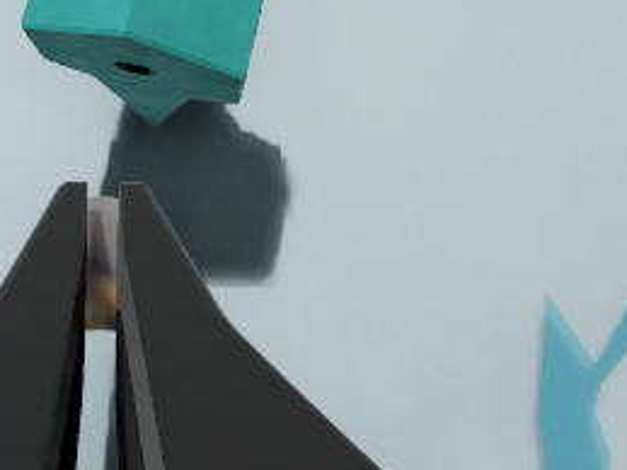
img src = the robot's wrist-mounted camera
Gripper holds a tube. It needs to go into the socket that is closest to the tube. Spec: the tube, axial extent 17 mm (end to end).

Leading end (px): [103, 200]
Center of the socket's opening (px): [134, 68]
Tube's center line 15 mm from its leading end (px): [99, 316]
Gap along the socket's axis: 16.3 mm
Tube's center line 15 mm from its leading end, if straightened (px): [70, 312]
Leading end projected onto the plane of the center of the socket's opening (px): [136, 80]
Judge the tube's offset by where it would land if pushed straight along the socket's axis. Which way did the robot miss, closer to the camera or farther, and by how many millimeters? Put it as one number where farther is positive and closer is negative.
+6.8 mm
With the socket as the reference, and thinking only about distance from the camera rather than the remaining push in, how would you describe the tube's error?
Further from the camera than the target
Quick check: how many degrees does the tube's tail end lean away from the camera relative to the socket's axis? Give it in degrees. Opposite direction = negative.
-9
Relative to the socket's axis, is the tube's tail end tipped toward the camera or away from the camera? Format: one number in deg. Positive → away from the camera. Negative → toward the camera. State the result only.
-9
